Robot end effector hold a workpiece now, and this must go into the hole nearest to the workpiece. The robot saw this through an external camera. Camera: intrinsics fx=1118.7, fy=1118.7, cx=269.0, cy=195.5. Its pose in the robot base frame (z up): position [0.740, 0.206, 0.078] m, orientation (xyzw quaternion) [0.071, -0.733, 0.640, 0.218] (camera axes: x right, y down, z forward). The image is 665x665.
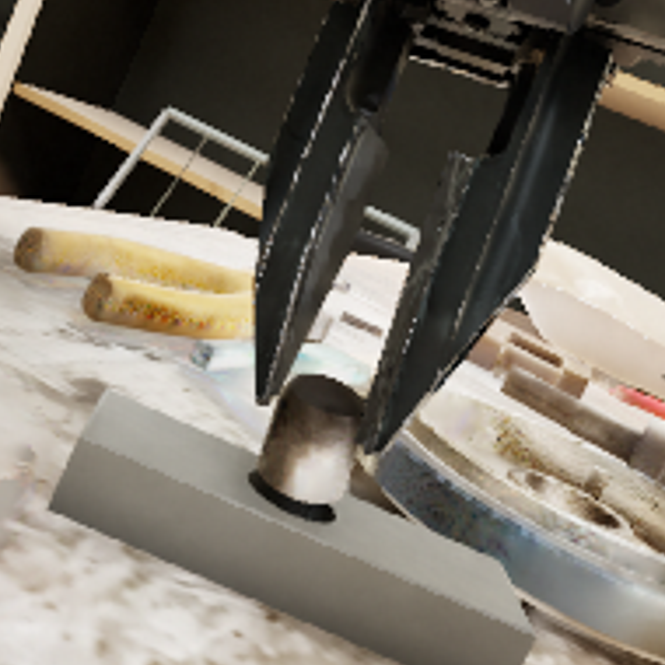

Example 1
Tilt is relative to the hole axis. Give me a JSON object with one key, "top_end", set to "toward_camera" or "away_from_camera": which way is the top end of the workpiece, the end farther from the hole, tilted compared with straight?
{"top_end": "toward_camera"}

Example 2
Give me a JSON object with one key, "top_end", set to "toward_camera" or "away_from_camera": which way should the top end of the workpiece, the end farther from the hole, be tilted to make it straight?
{"top_end": "away_from_camera"}

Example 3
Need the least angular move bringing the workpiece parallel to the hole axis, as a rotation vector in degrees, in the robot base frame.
[7, -9, 0]
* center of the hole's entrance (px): (291, 495)
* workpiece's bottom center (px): (300, 475)
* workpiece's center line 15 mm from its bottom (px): (325, 401)
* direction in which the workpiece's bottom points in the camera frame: [-0.29, 0.93, 0.24]
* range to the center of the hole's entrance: 20.6 cm
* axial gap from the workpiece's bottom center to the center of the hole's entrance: 3.6 mm
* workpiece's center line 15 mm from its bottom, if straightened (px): (335, 401)
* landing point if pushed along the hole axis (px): (291, 493)
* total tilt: 11.2 degrees
